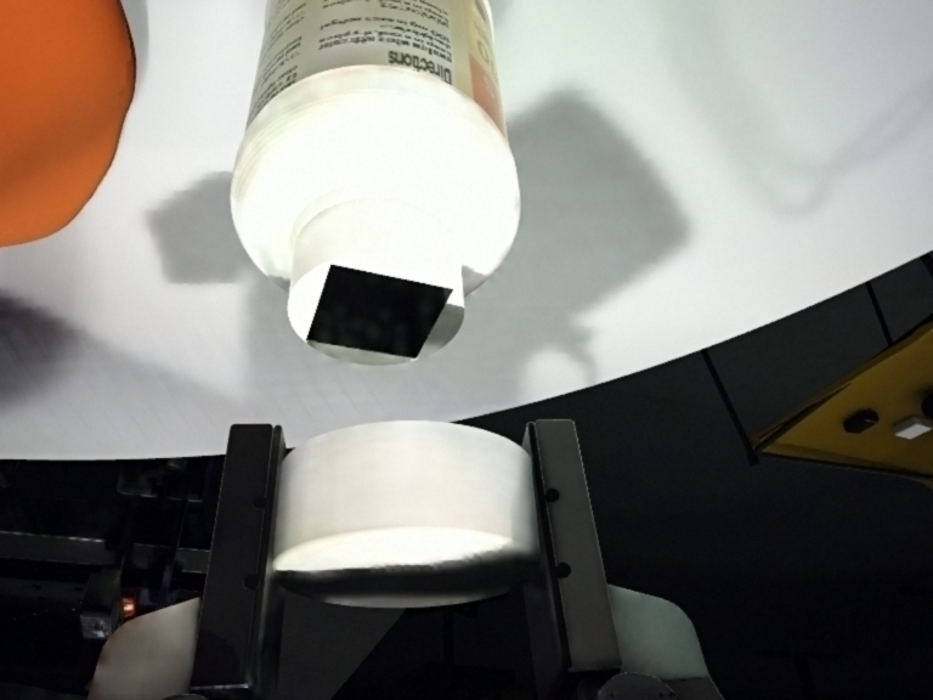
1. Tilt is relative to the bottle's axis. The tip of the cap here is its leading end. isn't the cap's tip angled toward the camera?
yes
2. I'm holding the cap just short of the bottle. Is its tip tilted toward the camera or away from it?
Toward the camera.
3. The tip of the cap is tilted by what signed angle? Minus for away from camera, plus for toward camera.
+4°
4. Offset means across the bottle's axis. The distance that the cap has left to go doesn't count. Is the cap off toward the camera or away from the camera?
away from the camera
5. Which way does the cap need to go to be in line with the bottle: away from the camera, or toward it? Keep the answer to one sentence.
It needs to go toward the camera.
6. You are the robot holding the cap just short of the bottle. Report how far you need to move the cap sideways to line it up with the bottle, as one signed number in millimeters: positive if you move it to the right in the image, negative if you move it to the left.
-5 mm
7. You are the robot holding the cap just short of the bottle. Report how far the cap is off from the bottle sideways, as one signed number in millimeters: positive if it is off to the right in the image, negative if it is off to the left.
+5 mm
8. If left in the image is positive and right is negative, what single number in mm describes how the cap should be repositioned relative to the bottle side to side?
+5 mm
